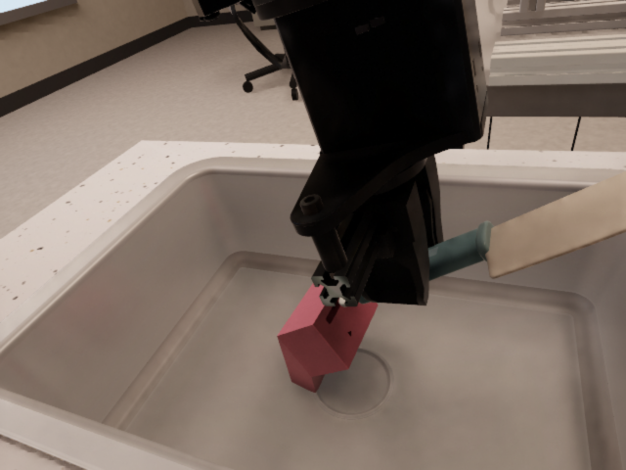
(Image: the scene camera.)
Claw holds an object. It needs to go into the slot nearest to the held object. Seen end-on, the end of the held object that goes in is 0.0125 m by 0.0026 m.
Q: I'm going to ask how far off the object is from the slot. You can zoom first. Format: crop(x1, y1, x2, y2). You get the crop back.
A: crop(290, 240, 390, 340)
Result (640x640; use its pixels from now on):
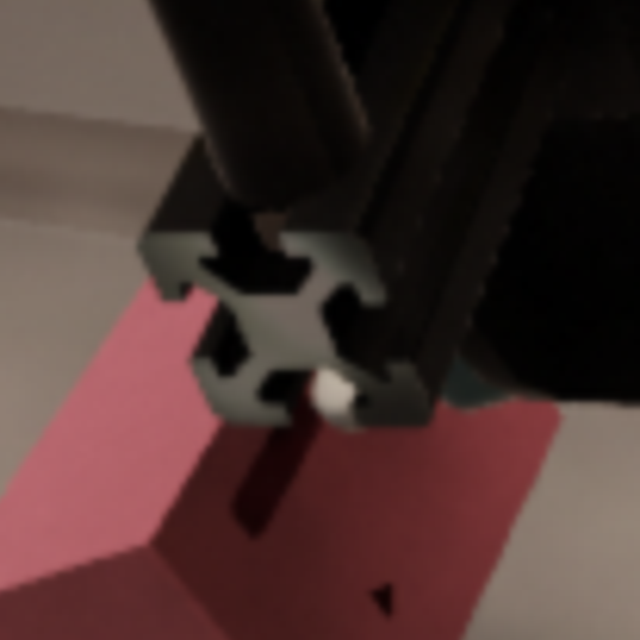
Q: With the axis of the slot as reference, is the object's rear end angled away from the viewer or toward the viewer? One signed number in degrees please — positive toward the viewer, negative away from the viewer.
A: 1
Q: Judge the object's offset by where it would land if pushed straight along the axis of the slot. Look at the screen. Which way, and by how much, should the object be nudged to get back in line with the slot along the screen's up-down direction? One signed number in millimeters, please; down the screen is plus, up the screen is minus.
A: +4.3 mm
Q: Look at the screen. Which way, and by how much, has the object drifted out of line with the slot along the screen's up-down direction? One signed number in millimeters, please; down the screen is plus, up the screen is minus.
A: -4.3 mm
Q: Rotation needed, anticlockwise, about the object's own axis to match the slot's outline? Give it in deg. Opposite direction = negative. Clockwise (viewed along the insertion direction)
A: -5
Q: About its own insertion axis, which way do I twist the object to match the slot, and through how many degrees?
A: Clockwise, through 5 degrees.
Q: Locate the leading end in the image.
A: [325, 379]
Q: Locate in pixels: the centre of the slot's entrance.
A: [277, 462]
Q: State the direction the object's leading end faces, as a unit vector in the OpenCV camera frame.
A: [-0.67, 0.37, 0.65]
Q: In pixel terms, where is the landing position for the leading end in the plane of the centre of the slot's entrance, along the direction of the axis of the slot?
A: [259, 403]
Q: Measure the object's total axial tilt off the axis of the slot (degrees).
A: 2 degrees
